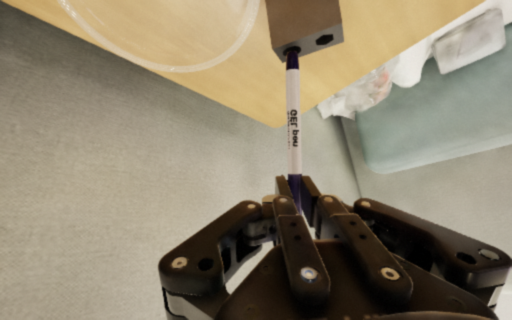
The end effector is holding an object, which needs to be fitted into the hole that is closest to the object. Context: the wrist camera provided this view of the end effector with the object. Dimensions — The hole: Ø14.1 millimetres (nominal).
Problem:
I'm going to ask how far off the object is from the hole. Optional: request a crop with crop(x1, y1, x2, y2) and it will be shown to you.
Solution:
crop(240, 10, 340, 110)
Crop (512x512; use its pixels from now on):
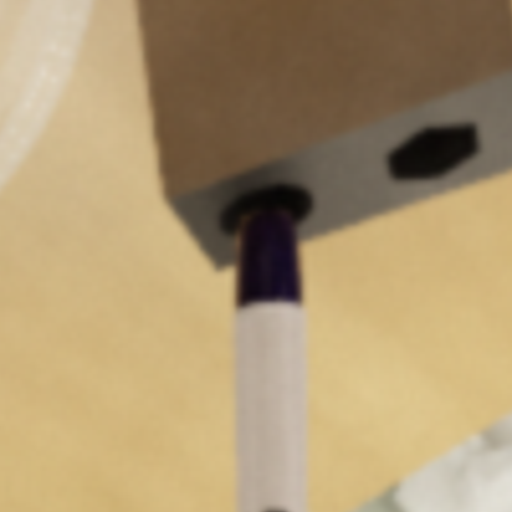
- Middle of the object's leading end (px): (267, 213)
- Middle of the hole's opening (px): (266, 213)
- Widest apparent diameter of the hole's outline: 98 px
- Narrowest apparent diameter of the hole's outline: 49 px
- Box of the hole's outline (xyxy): [219, 184, 314, 239]
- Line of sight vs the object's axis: 67°
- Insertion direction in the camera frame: [-0.13, -0.99, 0.08]
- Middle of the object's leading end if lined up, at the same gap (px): (268, 228)
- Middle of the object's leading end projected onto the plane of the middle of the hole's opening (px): (264, 197)
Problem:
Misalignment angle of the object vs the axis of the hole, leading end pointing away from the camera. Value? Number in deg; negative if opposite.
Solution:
-5
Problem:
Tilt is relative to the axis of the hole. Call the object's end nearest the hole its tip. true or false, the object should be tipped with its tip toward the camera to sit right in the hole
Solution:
false
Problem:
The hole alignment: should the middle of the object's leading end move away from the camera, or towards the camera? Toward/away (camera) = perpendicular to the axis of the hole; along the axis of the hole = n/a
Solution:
Away
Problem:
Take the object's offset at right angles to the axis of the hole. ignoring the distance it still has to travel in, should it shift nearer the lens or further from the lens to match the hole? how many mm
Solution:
further from the lens, 4.3 mm
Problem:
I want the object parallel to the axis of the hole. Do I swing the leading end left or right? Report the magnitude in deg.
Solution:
7° left
